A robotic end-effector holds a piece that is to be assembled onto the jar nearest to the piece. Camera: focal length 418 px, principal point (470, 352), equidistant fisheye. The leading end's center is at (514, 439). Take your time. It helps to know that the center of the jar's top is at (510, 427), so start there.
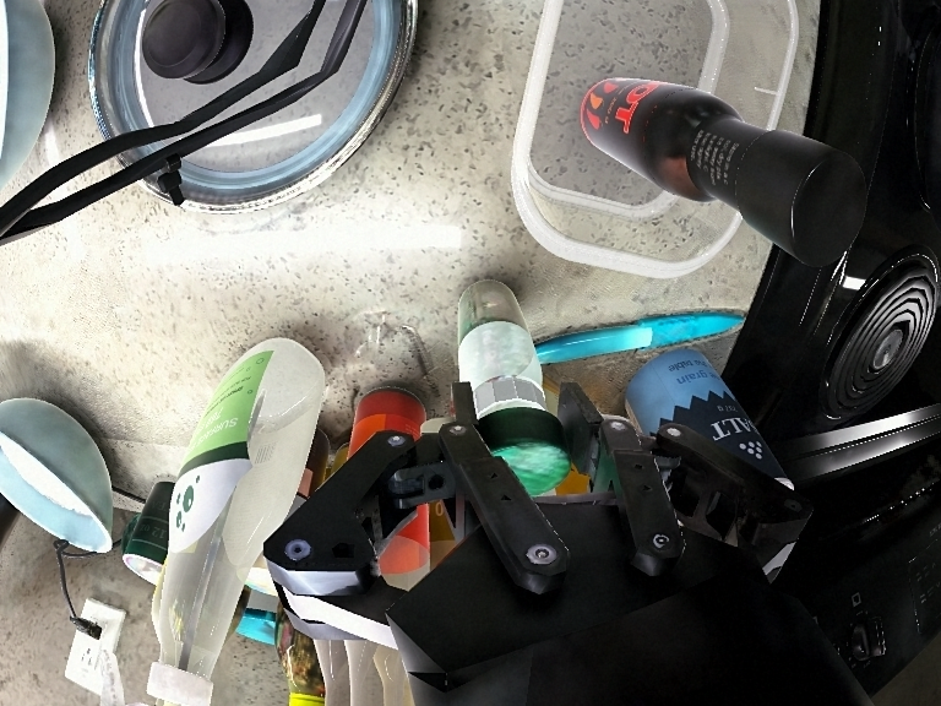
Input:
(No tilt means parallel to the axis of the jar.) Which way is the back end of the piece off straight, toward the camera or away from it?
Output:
Away from the camera, by 4°.

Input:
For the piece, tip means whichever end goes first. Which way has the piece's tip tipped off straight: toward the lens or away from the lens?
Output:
Toward the lens, by 4°.

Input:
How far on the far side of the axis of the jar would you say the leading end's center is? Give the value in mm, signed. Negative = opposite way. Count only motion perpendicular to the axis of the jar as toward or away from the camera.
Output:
-8

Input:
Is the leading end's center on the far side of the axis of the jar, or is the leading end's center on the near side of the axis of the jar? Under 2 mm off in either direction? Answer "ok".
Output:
Near side
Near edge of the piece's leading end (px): (507, 406)
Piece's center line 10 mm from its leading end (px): (517, 459)
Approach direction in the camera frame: [-0.07, -0.60, 0.80]
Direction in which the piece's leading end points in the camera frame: [-0.07, -0.65, 0.76]
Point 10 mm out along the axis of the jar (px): (513, 444)
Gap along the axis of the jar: 14 mm
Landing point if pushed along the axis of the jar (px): (509, 415)
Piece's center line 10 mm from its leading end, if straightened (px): (517, 458)
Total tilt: 4°
